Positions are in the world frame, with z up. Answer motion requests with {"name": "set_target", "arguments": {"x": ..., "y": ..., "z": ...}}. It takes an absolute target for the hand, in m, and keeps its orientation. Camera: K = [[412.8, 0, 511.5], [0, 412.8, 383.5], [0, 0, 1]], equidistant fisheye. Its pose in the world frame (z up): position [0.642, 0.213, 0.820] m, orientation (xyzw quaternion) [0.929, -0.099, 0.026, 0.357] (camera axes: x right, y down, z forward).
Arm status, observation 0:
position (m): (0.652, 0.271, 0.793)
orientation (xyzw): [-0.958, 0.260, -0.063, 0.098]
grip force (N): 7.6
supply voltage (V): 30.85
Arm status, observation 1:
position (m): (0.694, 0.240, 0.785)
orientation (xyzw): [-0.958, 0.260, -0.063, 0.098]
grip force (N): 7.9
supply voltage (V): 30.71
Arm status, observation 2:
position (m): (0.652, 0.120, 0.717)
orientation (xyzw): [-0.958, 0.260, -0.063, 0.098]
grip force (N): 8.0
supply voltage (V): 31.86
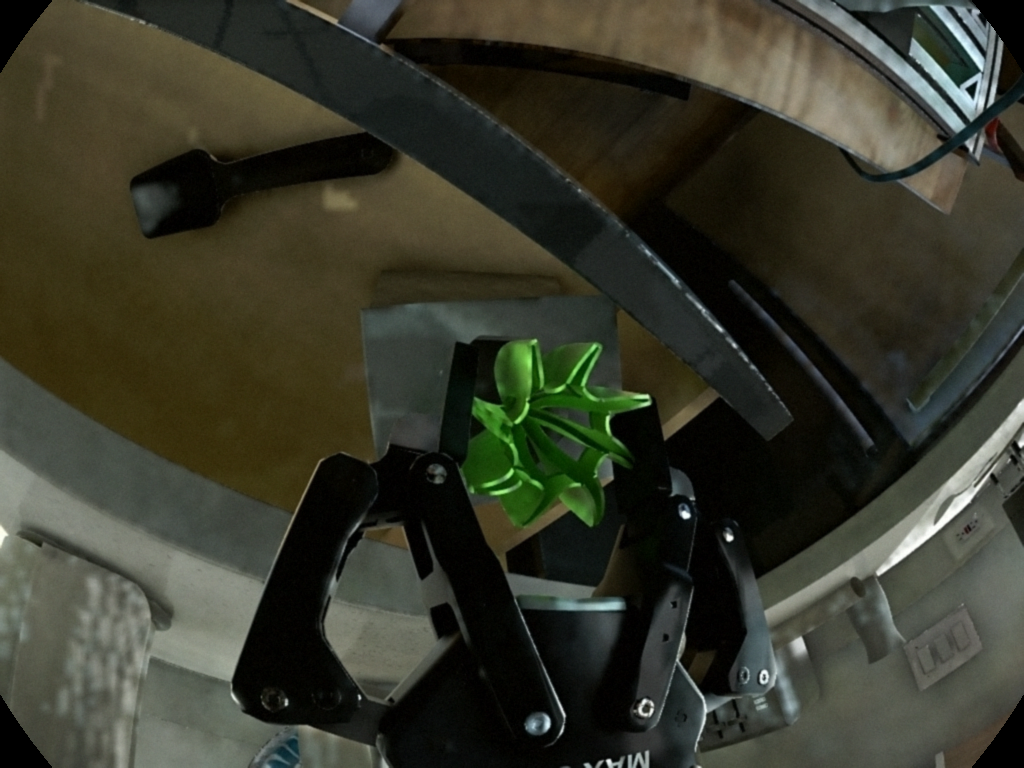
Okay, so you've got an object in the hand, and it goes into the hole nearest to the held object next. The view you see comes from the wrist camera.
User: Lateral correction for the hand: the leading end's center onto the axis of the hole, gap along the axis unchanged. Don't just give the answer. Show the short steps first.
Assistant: Now at (0.652, 0.120, 0.717)
Move by (-0.002, 0.002, -0.001)
x: 0.652 - 0.002 = 0.650
y: 0.120 + 0.002 = 0.122
z: 0.717 - 0.001 = 0.716
Answer: {"name": "set_target", "arguments": {"x": 0.650, "y": 0.122, "z": 0.716}}

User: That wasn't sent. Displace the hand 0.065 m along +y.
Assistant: {"name": "set_target", "arguments": {"x": 0.652, "y": 0.185, "z": 0.717}}

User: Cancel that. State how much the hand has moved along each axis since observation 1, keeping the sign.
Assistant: (-0.042, -0.120, -0.068)
